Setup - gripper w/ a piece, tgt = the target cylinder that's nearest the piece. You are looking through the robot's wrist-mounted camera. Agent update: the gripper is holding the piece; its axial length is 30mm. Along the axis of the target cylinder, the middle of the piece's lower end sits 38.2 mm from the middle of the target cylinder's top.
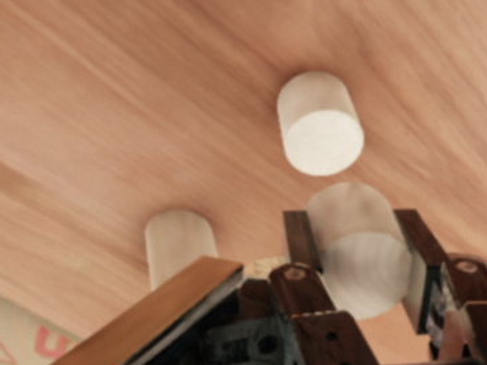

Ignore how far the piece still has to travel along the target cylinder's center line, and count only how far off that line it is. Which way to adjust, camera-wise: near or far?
Near.
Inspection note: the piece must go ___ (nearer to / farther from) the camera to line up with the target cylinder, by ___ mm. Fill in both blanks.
Nearer to, 3 mm
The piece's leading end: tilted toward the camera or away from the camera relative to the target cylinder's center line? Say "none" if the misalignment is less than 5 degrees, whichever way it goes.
Away
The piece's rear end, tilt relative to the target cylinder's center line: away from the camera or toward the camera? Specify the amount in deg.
Toward, 14 degrees
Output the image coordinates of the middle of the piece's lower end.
(346, 223)
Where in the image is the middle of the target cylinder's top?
(324, 144)
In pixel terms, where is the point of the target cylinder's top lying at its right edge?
(363, 133)
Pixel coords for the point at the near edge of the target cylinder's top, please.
(315, 111)
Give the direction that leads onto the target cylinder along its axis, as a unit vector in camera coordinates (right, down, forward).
[-0.09, -0.54, 0.84]
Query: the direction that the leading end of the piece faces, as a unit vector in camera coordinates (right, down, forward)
[-0.05, -0.32, 0.94]
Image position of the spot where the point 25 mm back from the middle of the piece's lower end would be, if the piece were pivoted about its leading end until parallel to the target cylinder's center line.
(362, 283)
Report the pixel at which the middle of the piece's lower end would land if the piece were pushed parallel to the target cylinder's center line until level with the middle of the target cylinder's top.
(326, 151)
